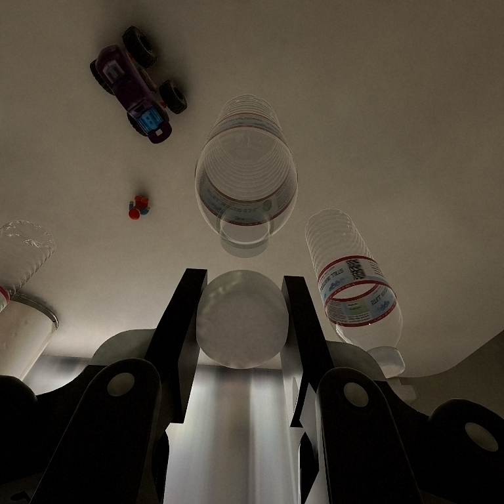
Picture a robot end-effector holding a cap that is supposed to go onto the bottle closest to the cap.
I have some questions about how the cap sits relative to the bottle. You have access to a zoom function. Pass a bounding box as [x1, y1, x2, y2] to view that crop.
[160, 190, 390, 420]
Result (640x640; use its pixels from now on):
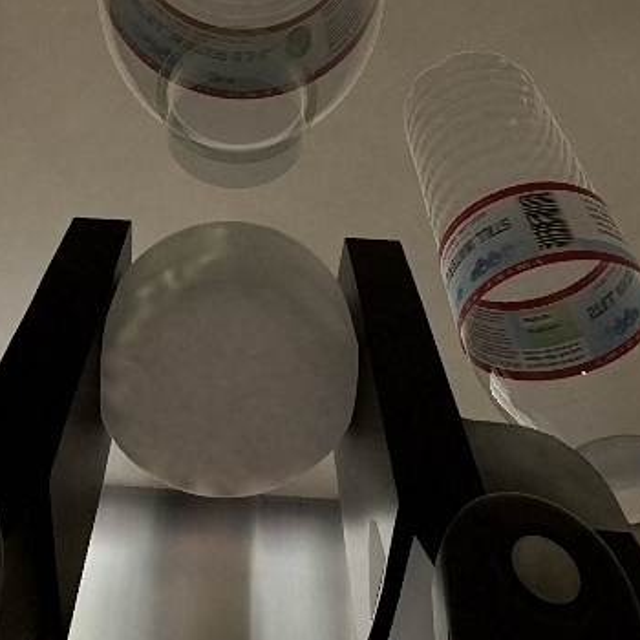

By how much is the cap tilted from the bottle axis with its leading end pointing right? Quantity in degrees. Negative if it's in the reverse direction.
0

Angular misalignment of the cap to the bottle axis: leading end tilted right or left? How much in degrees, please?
0 deg

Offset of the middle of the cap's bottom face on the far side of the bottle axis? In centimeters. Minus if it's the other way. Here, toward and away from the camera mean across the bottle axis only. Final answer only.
0.1

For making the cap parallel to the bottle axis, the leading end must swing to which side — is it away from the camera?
No

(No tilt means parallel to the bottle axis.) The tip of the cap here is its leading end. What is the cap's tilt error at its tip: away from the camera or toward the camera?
The tip is off by 26° away from the camera.

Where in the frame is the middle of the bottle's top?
(235, 135)

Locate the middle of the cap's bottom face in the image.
(228, 335)

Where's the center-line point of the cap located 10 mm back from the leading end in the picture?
(227, 380)

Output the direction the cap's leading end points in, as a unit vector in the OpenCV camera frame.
[-0.02, -0.23, 0.97]

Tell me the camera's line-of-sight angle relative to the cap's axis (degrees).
27

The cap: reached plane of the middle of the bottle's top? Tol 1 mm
No

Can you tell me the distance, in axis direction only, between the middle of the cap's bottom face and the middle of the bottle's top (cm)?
3.9

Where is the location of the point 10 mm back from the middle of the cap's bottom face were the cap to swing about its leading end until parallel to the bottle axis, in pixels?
(225, 412)

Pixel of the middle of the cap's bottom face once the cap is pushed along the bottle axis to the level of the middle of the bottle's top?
(237, 138)

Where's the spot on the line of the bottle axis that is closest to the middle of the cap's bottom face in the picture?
(226, 332)
